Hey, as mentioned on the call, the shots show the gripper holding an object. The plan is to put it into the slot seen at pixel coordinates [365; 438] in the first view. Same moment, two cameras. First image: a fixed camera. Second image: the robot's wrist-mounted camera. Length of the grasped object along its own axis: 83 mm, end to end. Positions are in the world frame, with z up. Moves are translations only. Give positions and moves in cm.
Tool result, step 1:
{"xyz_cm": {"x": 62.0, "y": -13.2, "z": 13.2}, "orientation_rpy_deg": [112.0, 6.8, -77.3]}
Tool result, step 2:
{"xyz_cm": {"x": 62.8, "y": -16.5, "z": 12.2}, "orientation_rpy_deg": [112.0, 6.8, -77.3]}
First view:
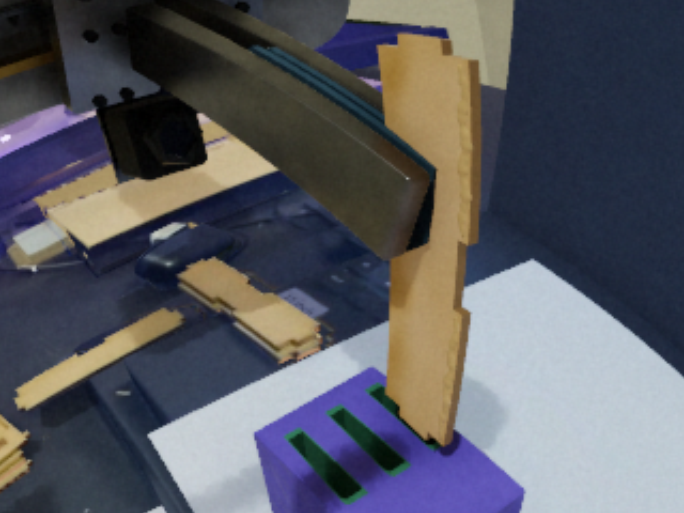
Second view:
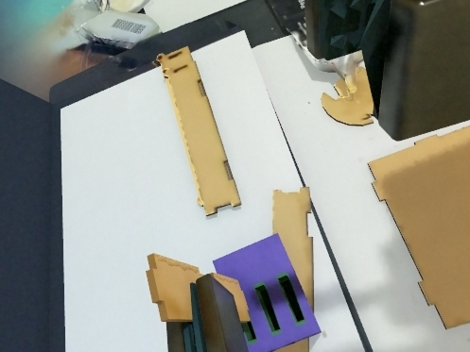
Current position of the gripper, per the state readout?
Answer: {"x": 62.8, "y": -16.5, "z": 12.2}
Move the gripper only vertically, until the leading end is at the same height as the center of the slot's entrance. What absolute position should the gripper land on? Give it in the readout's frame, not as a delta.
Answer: {"x": 62.8, "y": -16.5, "z": 11.9}
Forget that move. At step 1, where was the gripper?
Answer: {"x": 62.0, "y": -13.2, "z": 13.2}
